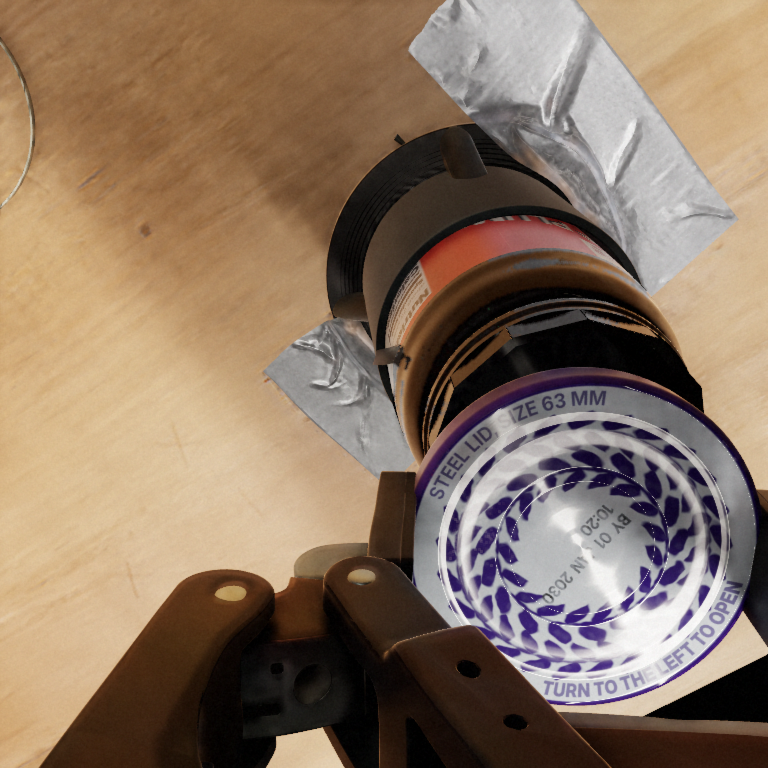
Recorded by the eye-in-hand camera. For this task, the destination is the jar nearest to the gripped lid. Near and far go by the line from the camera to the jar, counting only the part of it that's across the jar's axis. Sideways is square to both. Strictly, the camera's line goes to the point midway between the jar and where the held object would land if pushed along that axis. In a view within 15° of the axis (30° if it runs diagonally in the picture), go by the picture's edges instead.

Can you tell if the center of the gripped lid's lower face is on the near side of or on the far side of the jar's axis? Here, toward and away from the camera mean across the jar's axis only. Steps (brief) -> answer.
Leading end at [572, 529], jar at [570, 452]
Gap along the axis ≈ 18.6 mm
Pushed straight on, it lands at [549, 480]
Its miss has a component of 16.9 px to the far side
Scale that way ≈ 3.94 px/mm
Offset = 16.9 / 3.94 = 4.3 mm
Final answer: far side

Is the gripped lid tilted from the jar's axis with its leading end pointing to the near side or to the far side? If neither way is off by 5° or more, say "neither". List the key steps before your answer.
Leading end at [572, 529]
10 mm back along its center line: [583, 551]
If it were straight, that would be at [587, 560]
The difference has a component of 8.5 px to the near side
At about 4.37 px/mm, that's 8.5 / 4.37 = 1.9 mm
Its rear end leans asin(1.9 / 10) = 11° that way, so its leading end points to the far side
Final answer: far side

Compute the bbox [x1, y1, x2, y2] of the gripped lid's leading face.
[406, 366, 742, 676]

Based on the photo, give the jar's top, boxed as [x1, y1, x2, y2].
[432, 320, 707, 566]

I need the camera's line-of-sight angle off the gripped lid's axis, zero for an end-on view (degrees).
26

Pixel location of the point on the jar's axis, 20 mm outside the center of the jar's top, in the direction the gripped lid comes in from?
[598, 502]

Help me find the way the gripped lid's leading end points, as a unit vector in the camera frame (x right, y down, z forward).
[0.03, -0.24, 0.97]
